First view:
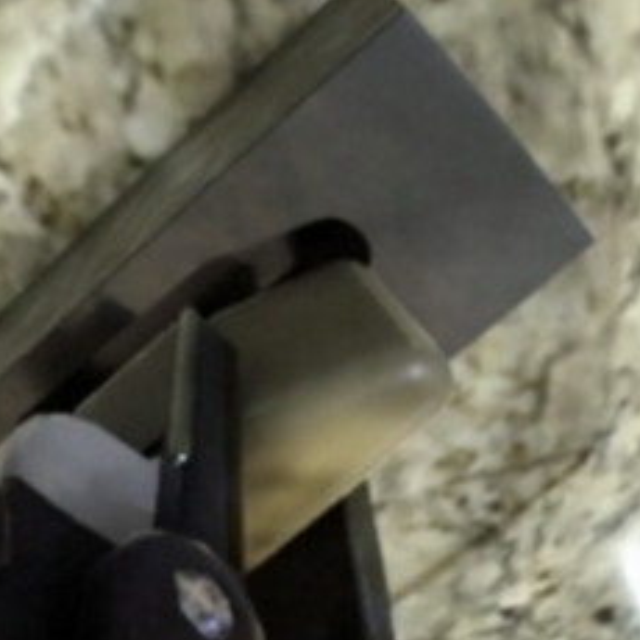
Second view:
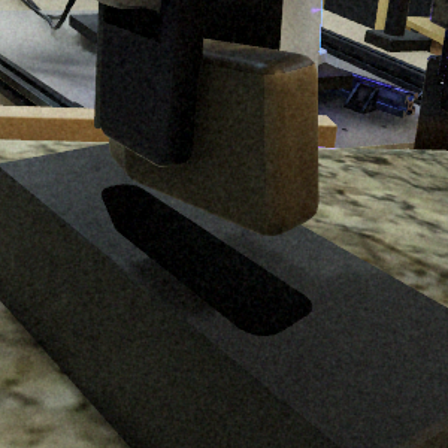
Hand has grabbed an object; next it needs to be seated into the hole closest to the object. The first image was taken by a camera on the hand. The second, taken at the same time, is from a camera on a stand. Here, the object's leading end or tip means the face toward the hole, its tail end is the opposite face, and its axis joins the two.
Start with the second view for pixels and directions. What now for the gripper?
Tilt the object's tail end 6.7° right and 5.6° closer to the camera, pivoting on its leading end. Shift the object 0.6 mm left and 0.6 mm closer to the camera. Then push it straight in.
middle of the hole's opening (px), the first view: [181, 352]
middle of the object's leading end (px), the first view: [184, 403]
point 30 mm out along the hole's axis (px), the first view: [175, 504]
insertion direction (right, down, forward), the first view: [0.00, -0.44, 0.90]
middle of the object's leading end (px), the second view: [191, 191]
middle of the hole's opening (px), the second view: [182, 246]
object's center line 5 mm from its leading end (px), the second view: [190, 164]
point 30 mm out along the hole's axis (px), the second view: [197, 91]
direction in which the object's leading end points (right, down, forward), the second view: [0.03, 0.99, 0.12]
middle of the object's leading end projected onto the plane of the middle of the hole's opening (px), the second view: [186, 245]
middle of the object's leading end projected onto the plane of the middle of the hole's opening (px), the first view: [185, 355]
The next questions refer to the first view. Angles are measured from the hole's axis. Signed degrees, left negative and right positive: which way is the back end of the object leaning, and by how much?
+4.8°
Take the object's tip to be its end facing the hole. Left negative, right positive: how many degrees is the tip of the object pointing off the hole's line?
-4.8°
